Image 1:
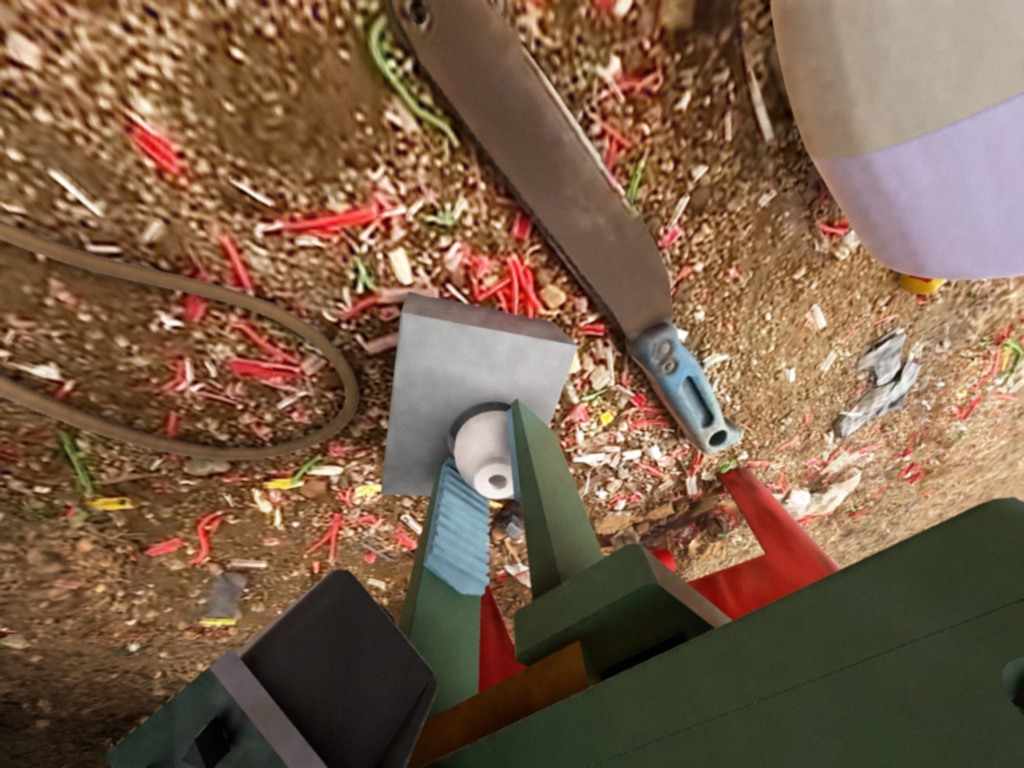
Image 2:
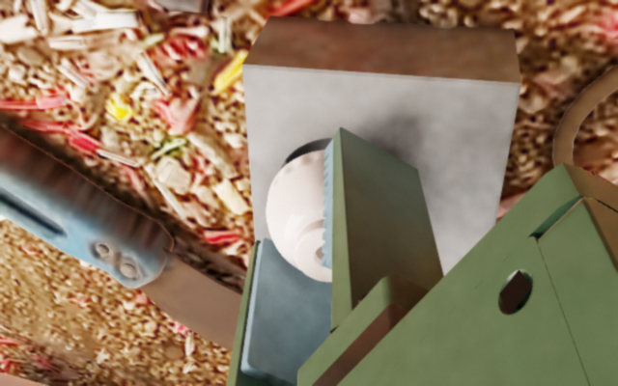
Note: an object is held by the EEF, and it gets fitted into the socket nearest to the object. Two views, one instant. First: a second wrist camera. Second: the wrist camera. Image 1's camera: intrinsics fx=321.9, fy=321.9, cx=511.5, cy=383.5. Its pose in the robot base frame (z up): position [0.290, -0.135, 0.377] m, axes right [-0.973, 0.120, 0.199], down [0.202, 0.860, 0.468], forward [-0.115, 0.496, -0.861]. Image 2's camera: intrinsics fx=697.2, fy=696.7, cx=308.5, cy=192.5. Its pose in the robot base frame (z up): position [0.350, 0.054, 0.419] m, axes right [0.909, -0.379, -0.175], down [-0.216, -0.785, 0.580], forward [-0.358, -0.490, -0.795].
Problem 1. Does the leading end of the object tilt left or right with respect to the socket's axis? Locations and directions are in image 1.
right

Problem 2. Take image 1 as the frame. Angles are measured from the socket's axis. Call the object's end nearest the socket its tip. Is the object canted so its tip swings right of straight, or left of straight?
Right

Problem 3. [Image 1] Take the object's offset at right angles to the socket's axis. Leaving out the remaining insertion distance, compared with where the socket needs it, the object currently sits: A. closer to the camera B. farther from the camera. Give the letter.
B

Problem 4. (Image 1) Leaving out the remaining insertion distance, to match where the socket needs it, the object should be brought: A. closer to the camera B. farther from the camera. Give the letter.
A

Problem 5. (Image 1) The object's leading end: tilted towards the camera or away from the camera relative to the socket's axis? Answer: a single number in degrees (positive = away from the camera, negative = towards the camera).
2

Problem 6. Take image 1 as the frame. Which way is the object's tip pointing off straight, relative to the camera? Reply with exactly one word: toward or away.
away
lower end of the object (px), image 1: (495, 444)
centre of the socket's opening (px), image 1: (489, 437)
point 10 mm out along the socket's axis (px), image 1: (493, 451)
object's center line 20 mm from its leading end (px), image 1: (497, 477)
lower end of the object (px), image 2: (331, 202)
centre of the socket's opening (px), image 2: (341, 194)
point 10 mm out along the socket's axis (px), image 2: (336, 216)
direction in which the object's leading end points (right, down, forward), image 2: [0.04, -0.57, 0.82]
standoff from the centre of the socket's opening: 4.5 mm
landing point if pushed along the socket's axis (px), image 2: (333, 193)
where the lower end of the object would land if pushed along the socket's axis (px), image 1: (494, 437)

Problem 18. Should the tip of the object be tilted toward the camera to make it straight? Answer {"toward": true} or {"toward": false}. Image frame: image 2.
{"toward": true}
